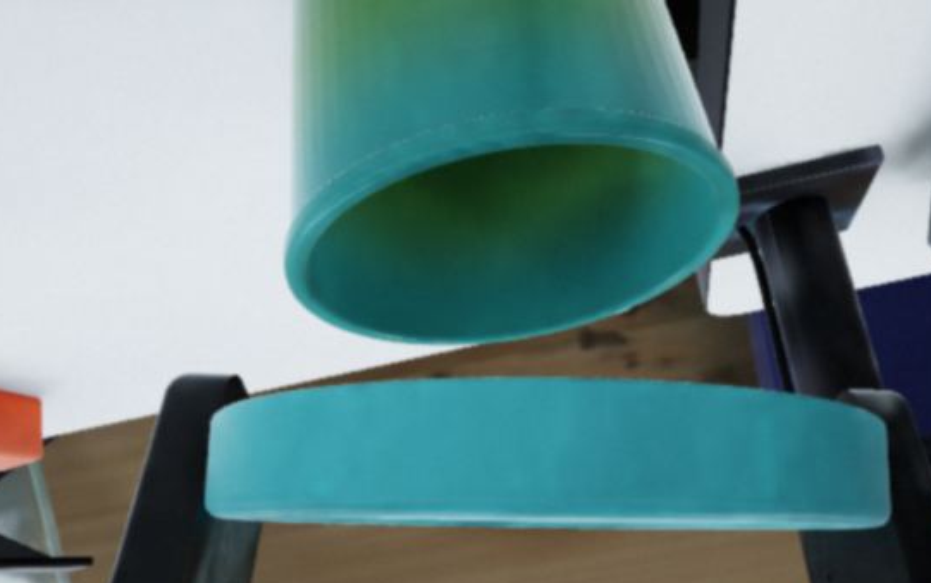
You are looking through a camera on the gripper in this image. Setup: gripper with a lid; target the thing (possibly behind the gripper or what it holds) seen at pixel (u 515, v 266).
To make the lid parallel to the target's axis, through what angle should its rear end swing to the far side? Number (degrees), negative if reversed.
-5

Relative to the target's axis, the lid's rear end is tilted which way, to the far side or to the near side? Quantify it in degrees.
5 deg to the far side

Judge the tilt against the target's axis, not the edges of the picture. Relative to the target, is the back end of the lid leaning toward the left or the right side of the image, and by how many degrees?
Toward the left side, 10 degrees

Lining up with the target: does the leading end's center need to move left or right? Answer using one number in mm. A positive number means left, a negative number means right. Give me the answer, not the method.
-0.2

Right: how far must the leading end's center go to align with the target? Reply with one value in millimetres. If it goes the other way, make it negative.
0.2

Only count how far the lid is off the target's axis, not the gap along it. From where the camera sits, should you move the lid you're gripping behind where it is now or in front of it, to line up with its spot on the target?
Behind

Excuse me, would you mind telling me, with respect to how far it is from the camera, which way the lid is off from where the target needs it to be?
Too near the camera

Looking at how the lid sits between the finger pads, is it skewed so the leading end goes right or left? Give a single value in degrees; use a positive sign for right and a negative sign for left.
0
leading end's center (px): [542, 437]
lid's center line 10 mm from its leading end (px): [542, 524]
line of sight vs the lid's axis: 83 deg
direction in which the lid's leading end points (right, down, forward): [0.02, -0.99, 0.15]
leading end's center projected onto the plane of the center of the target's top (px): [502, 200]
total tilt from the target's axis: 11 deg
